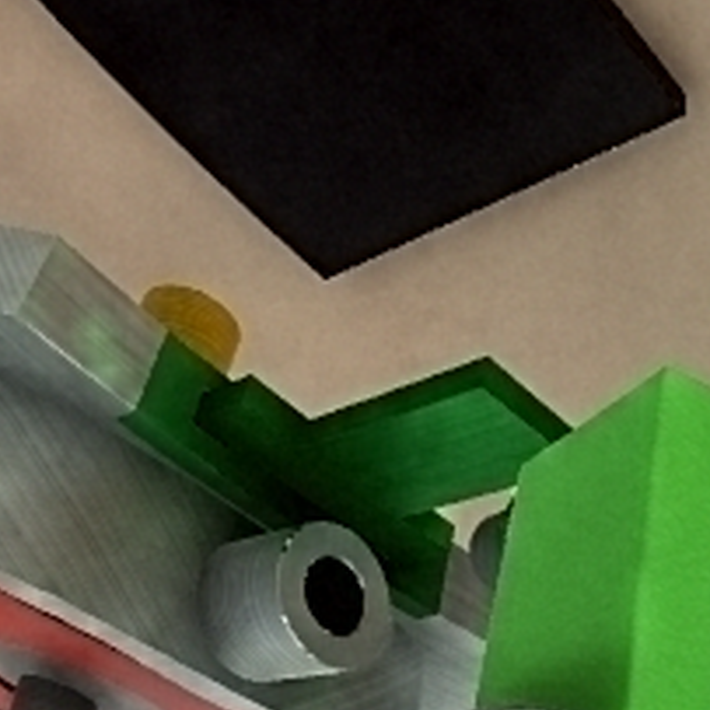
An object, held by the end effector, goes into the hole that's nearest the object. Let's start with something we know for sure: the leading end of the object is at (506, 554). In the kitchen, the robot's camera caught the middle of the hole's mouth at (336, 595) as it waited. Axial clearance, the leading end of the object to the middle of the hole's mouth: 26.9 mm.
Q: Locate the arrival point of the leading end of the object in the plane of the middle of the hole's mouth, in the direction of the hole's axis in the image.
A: (347, 594)
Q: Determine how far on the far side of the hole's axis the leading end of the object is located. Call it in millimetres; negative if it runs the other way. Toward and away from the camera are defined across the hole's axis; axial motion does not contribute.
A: 2.1
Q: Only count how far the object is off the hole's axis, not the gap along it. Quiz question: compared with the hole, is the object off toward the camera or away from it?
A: Away from it
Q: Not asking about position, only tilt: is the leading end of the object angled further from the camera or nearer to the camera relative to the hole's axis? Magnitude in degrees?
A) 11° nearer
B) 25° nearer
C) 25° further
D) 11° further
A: C
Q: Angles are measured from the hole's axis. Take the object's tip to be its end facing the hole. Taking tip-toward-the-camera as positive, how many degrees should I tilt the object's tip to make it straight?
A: 25 degrees
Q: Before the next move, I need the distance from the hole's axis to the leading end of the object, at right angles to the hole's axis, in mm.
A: 2.2
